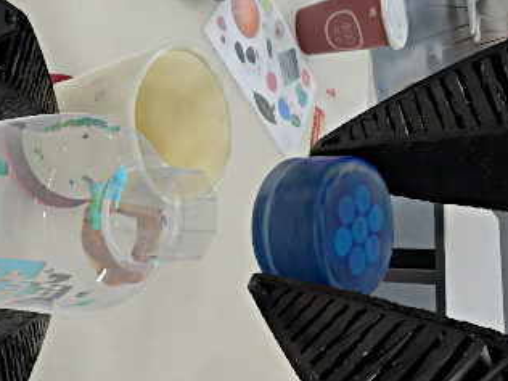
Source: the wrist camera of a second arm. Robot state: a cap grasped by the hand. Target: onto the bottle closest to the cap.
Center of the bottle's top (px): (190,214)
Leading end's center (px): (297,225)
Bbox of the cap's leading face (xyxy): [249, 158, 337, 294]
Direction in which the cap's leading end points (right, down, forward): [-0.67, 0.04, 0.74]
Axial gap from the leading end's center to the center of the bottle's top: 0.0291 m
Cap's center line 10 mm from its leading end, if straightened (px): (338,226)
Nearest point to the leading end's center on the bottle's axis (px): (290,214)
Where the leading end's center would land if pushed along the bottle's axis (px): (198,223)
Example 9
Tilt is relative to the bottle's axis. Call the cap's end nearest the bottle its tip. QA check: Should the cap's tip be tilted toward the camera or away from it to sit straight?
The tip should be tilted 12° toward the camera.
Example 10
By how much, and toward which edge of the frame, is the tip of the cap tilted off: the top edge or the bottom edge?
2° toward the top edge
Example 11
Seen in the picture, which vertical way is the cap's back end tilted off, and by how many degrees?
Down, 2°
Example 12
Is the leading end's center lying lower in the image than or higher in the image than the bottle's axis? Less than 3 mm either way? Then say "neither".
neither
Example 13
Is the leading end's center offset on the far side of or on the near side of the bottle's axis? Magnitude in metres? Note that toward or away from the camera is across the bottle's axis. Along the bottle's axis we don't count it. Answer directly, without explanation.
0.0032 m to the far side
